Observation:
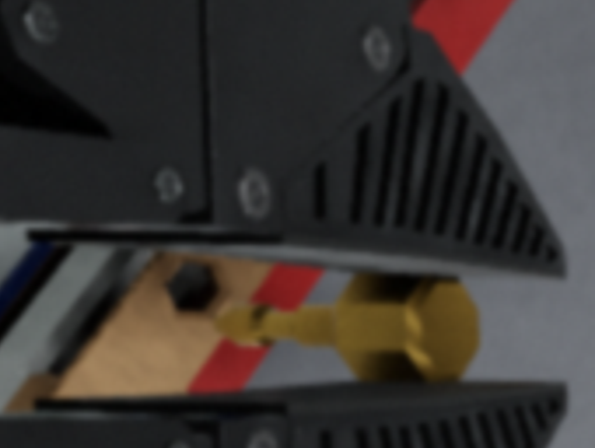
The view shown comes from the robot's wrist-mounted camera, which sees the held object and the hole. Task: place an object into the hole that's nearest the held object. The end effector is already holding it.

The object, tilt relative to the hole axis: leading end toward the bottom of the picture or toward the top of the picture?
down
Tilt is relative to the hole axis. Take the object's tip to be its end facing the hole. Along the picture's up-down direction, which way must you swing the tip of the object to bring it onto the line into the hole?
Upward
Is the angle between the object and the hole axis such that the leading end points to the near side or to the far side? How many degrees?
near side, 9.7°
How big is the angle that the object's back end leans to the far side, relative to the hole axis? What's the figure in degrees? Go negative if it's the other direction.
9.7
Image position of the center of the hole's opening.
(198, 289)
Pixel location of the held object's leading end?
(218, 324)
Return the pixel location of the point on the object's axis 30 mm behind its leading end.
(408, 327)
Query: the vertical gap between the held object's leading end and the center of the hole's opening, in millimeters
8 mm
